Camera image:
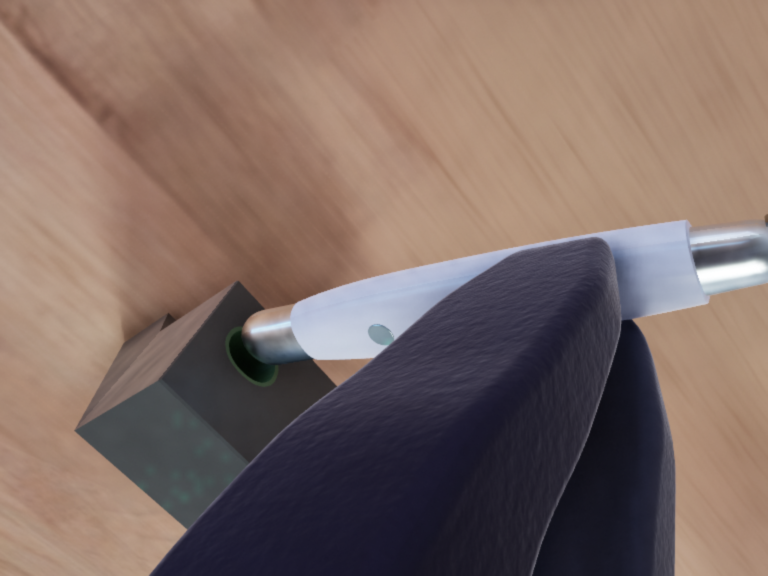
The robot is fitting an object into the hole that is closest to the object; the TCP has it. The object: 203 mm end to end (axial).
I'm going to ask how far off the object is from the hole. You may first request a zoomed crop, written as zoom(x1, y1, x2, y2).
zoom(80, 170, 420, 510)
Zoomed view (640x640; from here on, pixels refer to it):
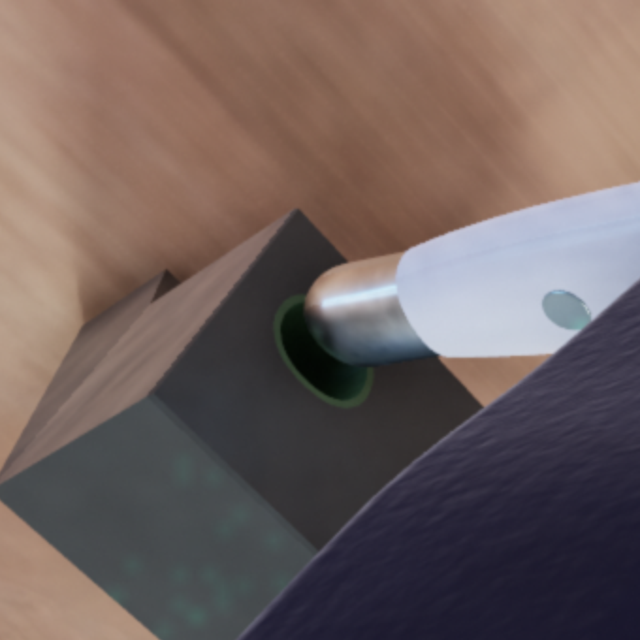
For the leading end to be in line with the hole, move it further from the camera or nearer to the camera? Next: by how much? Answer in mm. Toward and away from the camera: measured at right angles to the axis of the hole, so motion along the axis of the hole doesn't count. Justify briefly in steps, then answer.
Leading end at (318, 323), hole at (324, 351)
Gap along the axis ≈ 6.0 mm
Pushed straight in, it lands at (285, 342)
Its miss has a component of 28.7 px nearer to the camera
Scale that way ≈ 5.95 px/mm
Offset = 28.7 / 5.95 = 4.8 mm
Answer: Further, 4.8 mm
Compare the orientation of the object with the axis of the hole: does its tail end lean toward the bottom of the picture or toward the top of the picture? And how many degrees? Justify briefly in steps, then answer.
Leading end at (318, 323)
30 mm back along its center line: (524, 282)
If it were straight, that would be at (503, 215)
The difference has a component of 68.5 px toward the bottom of the picture
At about 9.63 px/mm, that's 68.5 / 9.63 = 7.1 mm
Its tail end leans asin(7.1 / 30) = 14° that way, so its leading end points toward the top of the picture
Answer: Down, 14 degrees
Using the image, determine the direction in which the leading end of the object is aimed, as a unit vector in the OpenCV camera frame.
[-0.82, 0.18, 0.54]
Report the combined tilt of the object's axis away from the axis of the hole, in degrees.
14 degrees
